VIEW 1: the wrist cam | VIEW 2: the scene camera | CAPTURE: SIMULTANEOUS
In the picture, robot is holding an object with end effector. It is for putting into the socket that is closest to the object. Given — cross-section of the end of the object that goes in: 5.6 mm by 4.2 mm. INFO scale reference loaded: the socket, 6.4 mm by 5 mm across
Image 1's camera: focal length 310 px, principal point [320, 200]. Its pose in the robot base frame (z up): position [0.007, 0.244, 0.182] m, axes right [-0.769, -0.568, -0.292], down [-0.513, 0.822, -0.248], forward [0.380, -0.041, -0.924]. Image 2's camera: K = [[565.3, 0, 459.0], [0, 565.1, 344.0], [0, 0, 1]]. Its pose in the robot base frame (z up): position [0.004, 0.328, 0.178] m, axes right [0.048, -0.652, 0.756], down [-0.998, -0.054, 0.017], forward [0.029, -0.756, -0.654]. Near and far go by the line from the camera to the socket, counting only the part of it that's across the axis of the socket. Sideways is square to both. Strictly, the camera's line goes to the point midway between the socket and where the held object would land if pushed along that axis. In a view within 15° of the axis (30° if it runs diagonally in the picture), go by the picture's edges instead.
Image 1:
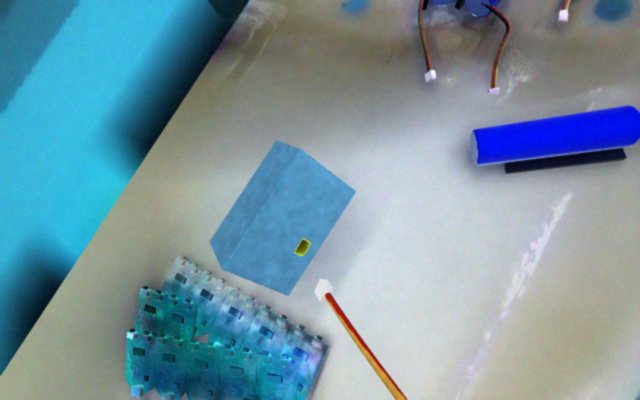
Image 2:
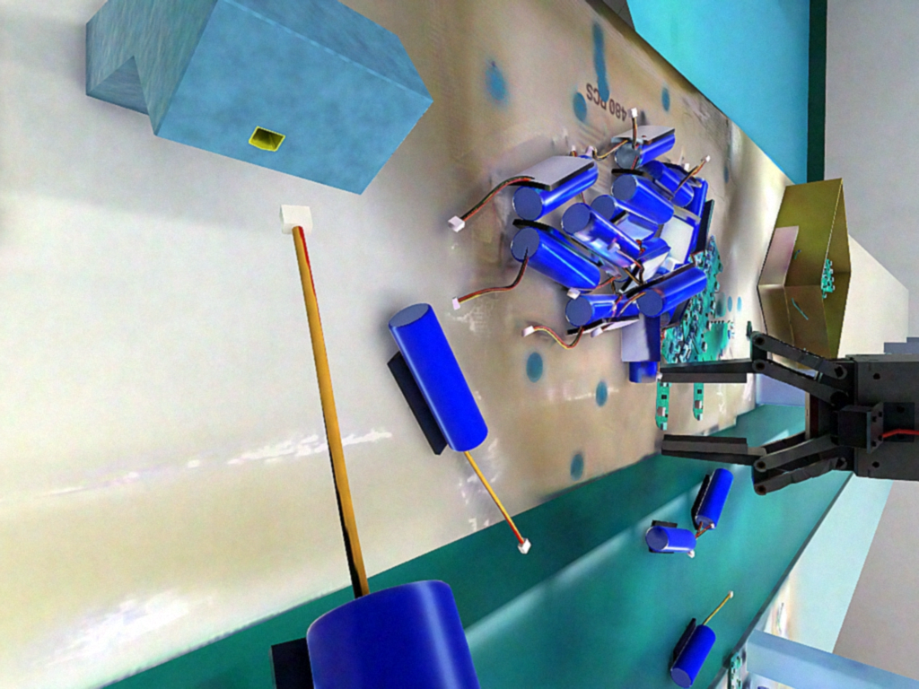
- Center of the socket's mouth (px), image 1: [303, 247]
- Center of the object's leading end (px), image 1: [321, 285]
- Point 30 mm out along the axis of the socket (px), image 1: [339, 283]
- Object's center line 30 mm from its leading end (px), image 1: [361, 357]
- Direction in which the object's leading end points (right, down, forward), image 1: [-0.35, -0.39, 0.85]
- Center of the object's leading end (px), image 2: [293, 211]
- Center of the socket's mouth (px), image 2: [266, 140]
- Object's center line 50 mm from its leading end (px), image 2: [342, 422]
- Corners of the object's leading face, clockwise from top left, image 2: [280, 203], [309, 205], [306, 218], [278, 217]
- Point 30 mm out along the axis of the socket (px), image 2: [301, 237]
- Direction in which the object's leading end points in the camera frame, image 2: [-0.31, -0.79, 0.53]
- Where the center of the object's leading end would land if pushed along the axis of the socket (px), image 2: [259, 118]
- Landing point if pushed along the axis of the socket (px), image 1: [289, 251]

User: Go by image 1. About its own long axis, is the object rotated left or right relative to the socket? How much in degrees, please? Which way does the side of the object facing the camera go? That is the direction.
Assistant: Left, 20°

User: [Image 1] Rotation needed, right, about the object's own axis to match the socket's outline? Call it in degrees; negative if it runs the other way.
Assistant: 20

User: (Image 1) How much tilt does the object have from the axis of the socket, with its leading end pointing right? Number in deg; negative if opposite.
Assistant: 9

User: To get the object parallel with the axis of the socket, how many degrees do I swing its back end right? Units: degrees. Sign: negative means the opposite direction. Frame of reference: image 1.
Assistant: 9

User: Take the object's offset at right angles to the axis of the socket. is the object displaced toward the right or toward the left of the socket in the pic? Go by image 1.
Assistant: toward the left

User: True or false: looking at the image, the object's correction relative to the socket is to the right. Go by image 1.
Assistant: True
